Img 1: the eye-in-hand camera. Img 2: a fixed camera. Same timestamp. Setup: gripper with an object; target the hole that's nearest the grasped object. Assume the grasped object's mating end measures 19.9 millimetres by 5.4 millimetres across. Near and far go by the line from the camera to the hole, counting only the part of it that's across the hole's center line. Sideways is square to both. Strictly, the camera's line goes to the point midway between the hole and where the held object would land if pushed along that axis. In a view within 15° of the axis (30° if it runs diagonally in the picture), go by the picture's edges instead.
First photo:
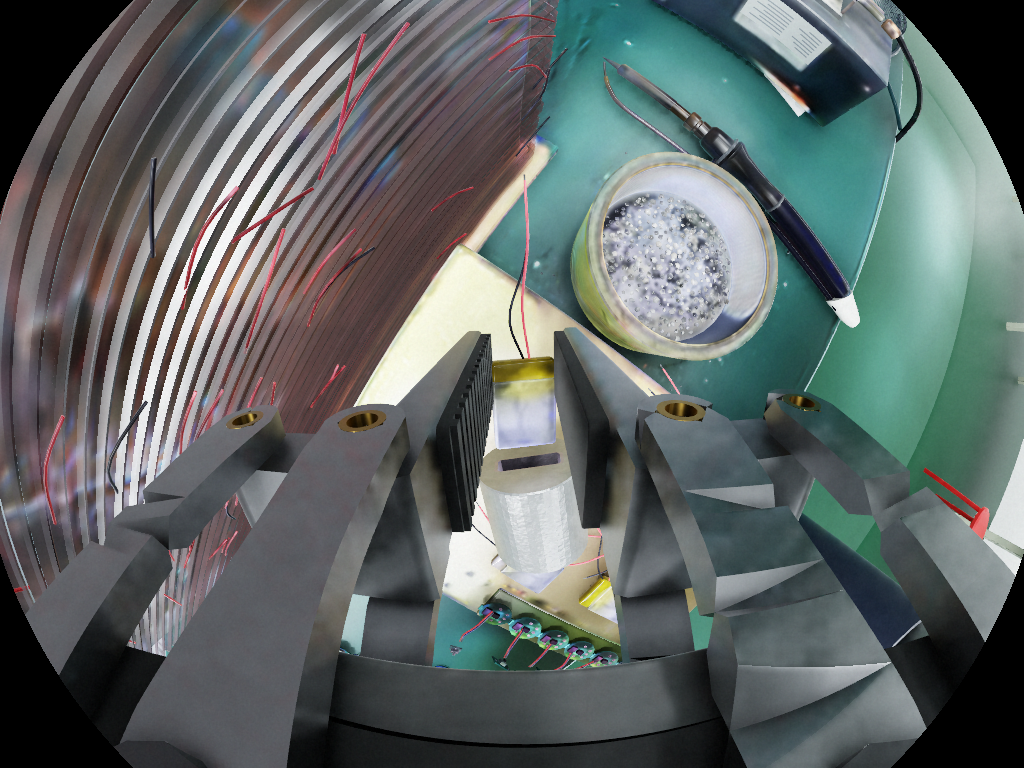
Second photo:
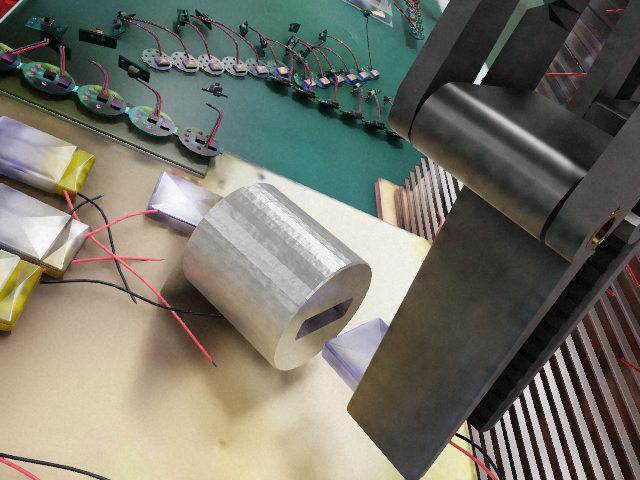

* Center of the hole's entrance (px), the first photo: [528, 461]
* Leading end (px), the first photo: [525, 443]
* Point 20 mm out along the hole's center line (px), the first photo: [520, 409]
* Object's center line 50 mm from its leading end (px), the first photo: [520, 290]
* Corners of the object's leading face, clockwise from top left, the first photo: [494, 442], [552, 436], [556, 444], [496, 450]
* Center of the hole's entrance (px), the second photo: [325, 318]
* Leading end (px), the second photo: [349, 334]
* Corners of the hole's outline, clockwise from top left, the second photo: [303, 321], [354, 296], [344, 315], [293, 341]
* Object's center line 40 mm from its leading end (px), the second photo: [464, 455]
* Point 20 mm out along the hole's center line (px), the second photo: [381, 369]
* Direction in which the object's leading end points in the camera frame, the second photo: [-0.61, -0.60, 0.51]
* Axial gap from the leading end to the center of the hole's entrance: 8 mm
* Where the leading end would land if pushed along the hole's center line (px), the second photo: [327, 313]
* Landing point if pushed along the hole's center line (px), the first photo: [528, 464]

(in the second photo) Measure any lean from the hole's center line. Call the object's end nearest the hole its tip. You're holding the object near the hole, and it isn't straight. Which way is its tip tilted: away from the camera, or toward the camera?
away

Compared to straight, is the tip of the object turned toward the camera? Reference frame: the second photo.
No

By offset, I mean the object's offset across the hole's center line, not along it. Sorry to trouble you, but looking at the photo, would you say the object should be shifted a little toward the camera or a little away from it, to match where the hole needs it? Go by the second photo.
away

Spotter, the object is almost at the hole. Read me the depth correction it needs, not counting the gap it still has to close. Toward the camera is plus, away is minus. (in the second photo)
-1 mm

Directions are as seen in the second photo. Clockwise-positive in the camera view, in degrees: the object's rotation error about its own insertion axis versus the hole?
-9°

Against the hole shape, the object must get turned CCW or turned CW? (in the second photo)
CW

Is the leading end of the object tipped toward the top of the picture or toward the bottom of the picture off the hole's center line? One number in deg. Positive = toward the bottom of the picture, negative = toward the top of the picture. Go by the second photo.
-4

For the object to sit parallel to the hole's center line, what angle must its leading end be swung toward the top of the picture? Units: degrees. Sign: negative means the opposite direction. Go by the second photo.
-4

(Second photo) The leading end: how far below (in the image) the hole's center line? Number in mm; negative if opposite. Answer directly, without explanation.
-1

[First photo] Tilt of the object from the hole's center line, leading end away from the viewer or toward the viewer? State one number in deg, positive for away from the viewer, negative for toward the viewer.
1

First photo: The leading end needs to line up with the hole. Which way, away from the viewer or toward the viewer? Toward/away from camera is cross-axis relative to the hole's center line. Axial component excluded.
Away
